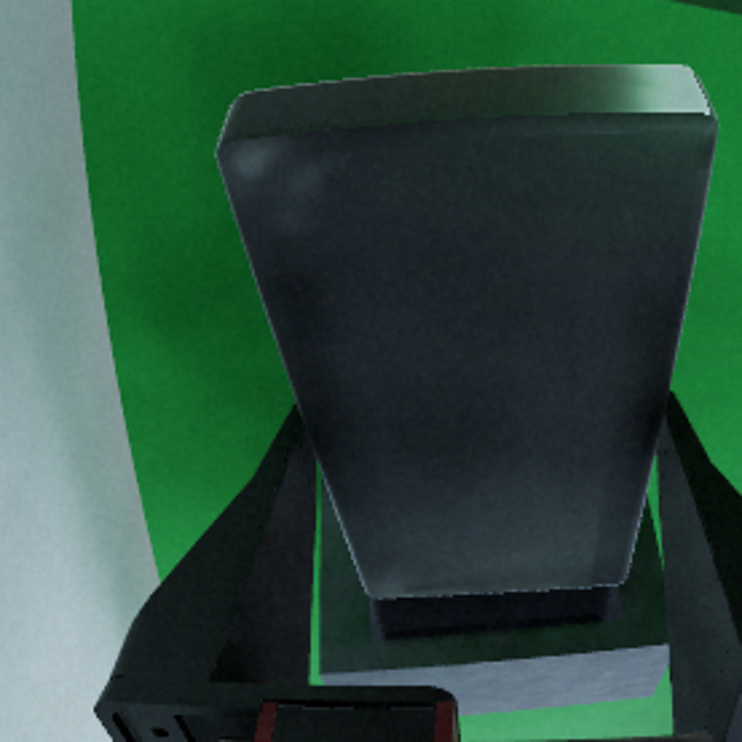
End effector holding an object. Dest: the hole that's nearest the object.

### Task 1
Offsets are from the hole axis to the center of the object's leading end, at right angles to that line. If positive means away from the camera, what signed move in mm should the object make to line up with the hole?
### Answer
-3.3 mm
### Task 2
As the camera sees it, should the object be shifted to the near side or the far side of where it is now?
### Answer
the near side
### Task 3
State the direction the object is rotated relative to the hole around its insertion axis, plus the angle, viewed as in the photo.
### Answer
clockwise, 2°
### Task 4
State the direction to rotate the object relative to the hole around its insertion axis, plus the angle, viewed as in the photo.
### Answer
counterclockwise, 2°
